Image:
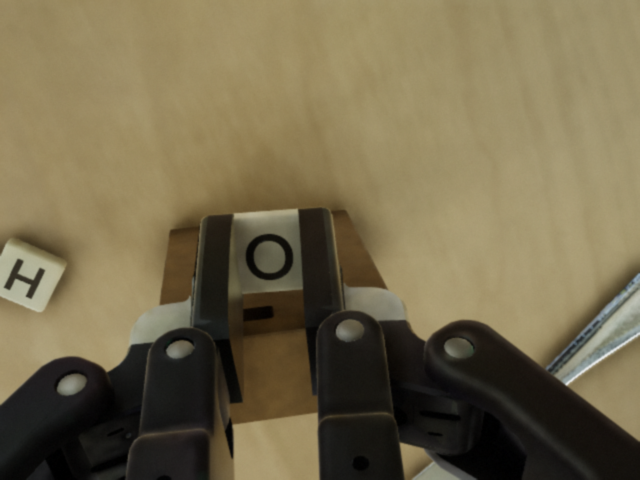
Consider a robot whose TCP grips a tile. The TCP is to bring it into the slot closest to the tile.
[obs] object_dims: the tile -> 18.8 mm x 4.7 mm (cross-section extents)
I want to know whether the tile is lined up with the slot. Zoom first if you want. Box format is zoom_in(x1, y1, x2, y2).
zoom_in(130, 100, 460, 430)
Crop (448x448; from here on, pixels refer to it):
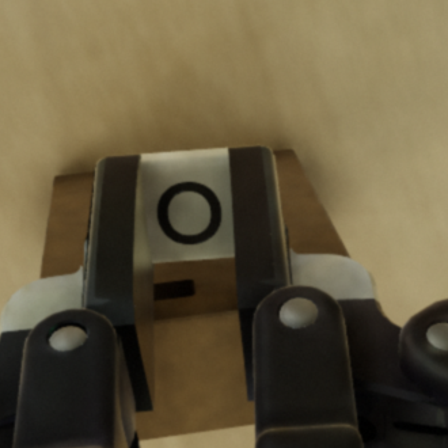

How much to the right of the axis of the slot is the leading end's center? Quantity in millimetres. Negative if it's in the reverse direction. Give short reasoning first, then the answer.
Leading end at [193, 256], slot at [137, 294]
Gap along the axis ≈ 7.0 mm
Pushed straight in, it lands at [197, 292]
Its miss has a component of 60.4 px to the right
Scale that way ≈ 5.68 px/mm
Offset = 60.4 / 5.68 = 10.6 mm
=> +10.6

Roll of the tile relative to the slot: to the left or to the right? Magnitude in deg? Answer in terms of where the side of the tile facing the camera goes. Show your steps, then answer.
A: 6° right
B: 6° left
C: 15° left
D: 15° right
Across its leading end, its midline runs from [140, 260] to [247, 252]
Matched to the slot, that would run from [139, 262] to [247, 249]
So it's rolled about 6° to the left
=> B

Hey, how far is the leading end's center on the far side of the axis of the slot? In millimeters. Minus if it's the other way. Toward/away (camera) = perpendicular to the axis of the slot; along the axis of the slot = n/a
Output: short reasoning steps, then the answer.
Leading end at [193, 256], slot at [137, 294]
Gap along the axis ≈ 7.0 mm
Pushed straight in, it lands at [197, 292]
Its miss has a component of 5.5 px nearer to the camera
Scale that way ≈ 2.59 px/mm
Offset = 5.5 / 2.59 = 2.1 mm
=> -2.1

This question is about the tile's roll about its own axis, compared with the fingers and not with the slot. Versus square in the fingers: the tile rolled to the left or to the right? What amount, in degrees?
left, 1°

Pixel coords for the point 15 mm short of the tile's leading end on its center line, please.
[185, 175]

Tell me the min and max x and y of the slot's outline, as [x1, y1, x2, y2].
[77, 278, 196, 310]

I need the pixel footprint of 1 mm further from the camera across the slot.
2.6

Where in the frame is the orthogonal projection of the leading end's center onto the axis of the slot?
[132, 258]

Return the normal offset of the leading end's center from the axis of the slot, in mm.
10.8 mm

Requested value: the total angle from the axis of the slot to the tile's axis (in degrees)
1°
